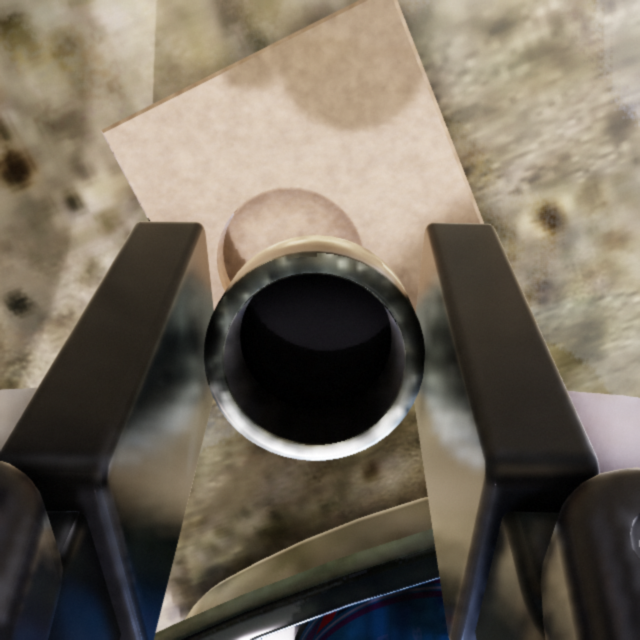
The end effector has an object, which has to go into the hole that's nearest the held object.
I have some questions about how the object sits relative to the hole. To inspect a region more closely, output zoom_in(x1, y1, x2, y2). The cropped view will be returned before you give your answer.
zoom_in(150, 80, 490, 420)
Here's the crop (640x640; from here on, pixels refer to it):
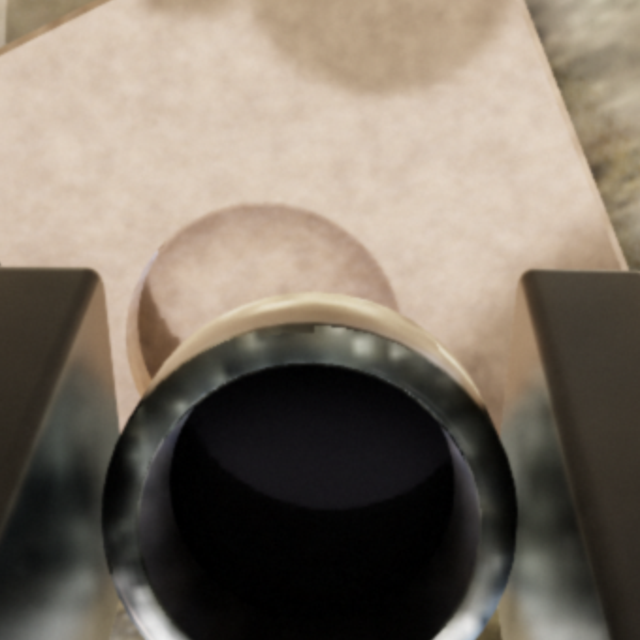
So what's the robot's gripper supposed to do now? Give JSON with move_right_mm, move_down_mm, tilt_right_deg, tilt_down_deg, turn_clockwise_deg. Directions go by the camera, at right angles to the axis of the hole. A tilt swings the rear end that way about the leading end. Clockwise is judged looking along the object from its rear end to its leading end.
{"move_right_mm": -5.2, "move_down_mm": -1.9, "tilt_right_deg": 0, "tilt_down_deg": 0, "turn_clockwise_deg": 0}
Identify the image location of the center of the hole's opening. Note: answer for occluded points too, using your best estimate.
(263, 342)
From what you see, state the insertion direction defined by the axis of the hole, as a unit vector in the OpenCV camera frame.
[0.02, -0.29, 0.96]
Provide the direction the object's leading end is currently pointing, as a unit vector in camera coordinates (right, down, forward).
[0.01, -0.29, 0.96]
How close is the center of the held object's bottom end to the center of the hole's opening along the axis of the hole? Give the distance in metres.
Can't tell exactly when looking along the axis: about 0.0270 to 0.0390 m. A side view would settle it.
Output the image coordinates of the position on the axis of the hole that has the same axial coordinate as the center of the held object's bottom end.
(232, 445)
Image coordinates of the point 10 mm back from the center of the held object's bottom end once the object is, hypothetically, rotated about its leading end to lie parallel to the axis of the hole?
(308, 527)
